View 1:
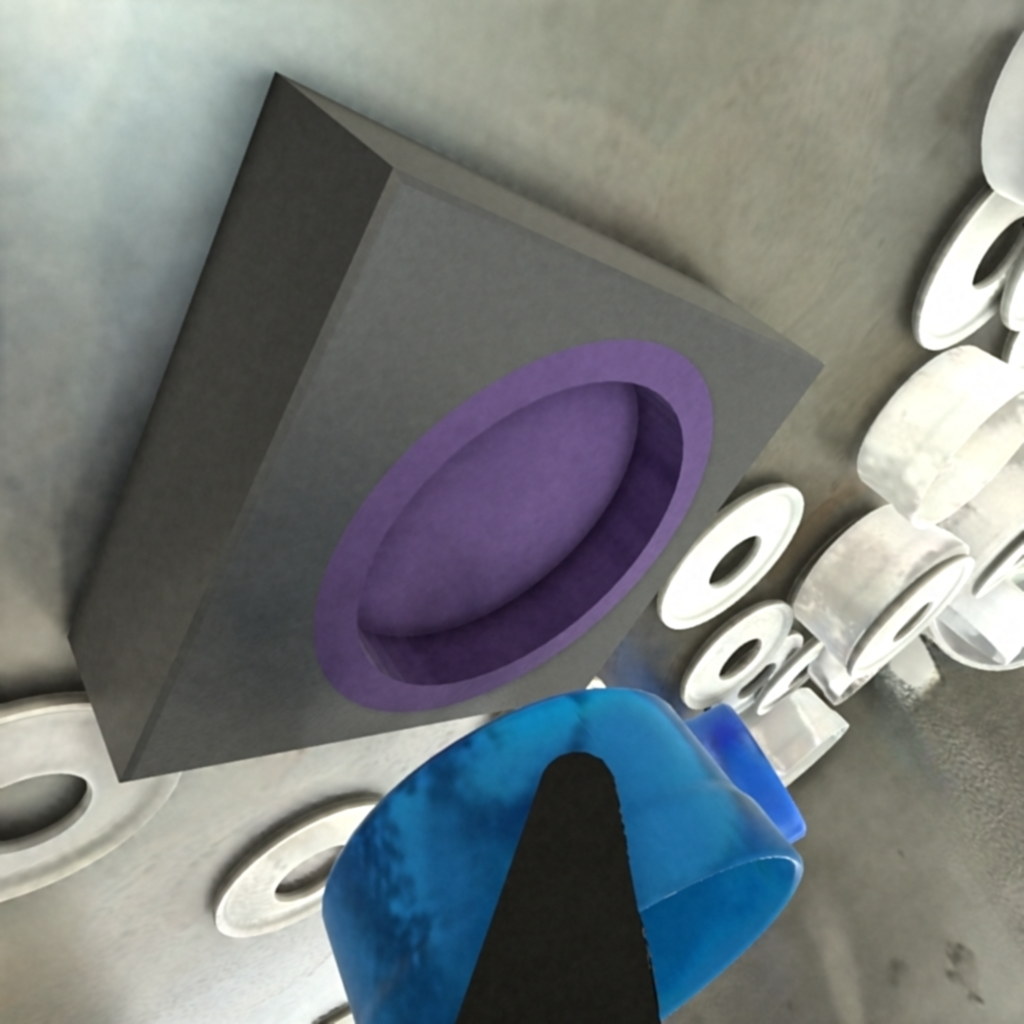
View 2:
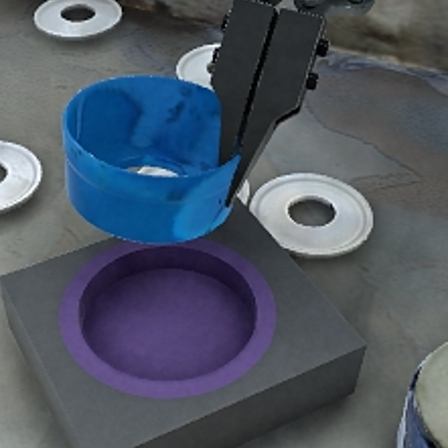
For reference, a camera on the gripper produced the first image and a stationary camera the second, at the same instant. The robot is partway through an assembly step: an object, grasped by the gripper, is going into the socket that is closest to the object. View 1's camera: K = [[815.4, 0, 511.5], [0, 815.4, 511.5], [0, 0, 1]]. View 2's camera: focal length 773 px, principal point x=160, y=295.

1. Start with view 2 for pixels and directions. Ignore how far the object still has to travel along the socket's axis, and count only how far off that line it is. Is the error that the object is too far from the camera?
Yes
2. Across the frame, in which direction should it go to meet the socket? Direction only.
right
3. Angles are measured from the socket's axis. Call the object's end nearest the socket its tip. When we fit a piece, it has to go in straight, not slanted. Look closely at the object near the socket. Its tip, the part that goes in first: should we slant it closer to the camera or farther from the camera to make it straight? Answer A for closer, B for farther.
B
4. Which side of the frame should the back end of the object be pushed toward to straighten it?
Left
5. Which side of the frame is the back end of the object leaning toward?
Right
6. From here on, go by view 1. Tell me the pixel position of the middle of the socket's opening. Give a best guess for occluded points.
x=533, y=548
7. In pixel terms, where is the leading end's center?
x=506, y=812
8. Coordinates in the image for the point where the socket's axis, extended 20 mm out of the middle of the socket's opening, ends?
x=613, y=638
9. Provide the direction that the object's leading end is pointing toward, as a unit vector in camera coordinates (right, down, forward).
[-0.46, -0.61, 0.64]
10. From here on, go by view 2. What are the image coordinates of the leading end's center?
x=149, y=193
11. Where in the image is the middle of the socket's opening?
x=167, y=308
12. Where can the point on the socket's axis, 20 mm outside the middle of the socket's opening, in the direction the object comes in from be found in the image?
x=166, y=267
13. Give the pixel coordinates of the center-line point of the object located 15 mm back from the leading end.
x=153, y=156
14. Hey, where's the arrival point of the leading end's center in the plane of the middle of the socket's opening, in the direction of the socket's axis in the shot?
x=152, y=249
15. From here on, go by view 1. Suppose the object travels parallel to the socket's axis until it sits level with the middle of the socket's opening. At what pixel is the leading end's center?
x=417, y=679
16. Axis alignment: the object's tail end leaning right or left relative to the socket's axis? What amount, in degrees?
4.4° left
